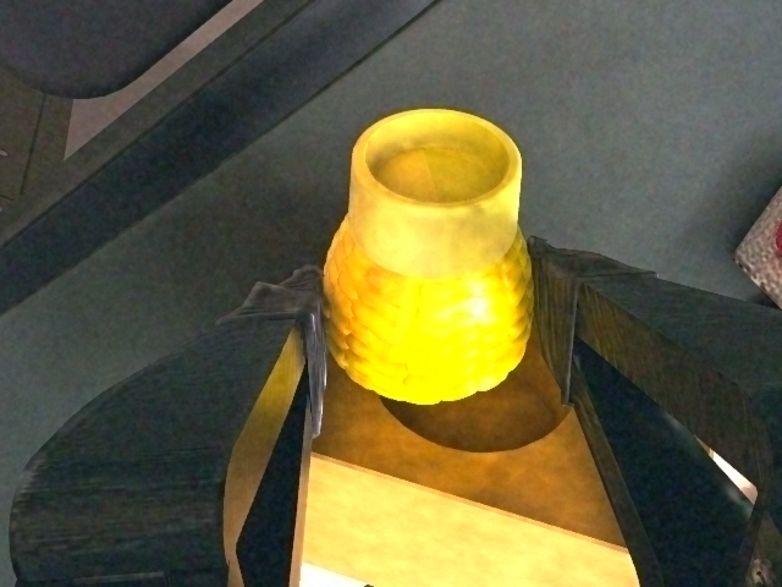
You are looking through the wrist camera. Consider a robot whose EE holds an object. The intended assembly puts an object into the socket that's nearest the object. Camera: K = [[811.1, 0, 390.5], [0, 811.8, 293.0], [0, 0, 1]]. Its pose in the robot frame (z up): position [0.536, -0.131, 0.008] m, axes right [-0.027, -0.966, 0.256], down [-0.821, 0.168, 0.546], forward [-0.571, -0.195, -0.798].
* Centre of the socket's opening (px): [474, 363]
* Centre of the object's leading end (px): [424, 325]
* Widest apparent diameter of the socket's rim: 210 px
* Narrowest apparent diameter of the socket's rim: 161 px
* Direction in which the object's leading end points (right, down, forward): [-0.02, 0.69, 0.73]
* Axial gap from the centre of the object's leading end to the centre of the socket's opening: 8.1 mm
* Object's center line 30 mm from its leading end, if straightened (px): [434, 199]
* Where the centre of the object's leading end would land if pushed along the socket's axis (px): [422, 352]
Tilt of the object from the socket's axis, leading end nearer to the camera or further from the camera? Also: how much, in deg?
Further, 1 degree
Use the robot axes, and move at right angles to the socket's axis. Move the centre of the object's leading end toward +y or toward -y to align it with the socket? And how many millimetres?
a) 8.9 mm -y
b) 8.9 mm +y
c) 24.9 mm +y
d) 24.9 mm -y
a
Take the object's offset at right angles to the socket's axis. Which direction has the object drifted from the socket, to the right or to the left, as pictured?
It has drifted to the left.
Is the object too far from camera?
Yes
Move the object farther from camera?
No
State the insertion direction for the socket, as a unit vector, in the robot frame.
[-0.98, 0.00, -0.20]
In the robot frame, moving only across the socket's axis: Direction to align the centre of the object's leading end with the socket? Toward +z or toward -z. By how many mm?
+z, 4.8 mm
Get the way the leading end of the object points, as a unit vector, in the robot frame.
[-0.98, -0.01, -0.21]
